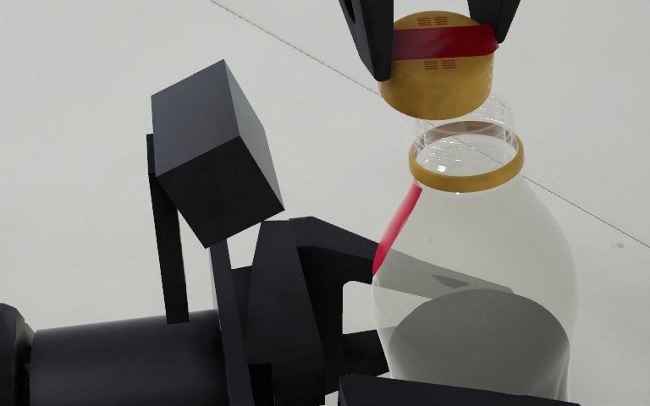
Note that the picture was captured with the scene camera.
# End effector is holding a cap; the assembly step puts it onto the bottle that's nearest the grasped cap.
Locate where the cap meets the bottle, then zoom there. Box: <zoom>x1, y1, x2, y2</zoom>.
<zoom>330, 0, 620, 290</zoom>
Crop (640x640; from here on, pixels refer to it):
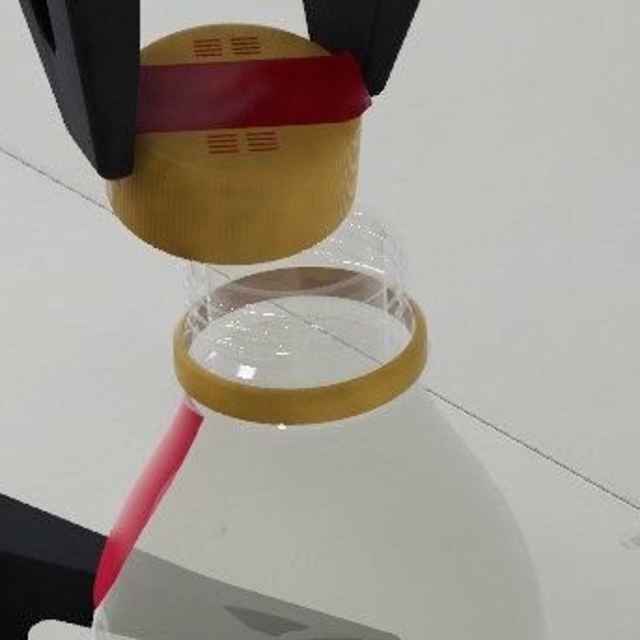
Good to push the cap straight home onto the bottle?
Not yet. Tilt the cap's top 6° left and 13° away from the camera, pivoting on its bottom. Shift the cap 6.8 mm right and 2.1 mm toward the camera. Then push it straight on.
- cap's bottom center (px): [230, 180]
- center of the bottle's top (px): [293, 242]
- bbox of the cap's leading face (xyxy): [105, 101, 355, 265]
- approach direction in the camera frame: [0.14, 0.81, 0.56]
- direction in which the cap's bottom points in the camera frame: [0.05, 0.67, 0.74]
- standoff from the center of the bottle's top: 8.1 mm
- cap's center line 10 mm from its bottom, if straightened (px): [223, 104]
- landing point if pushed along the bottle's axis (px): [235, 239]
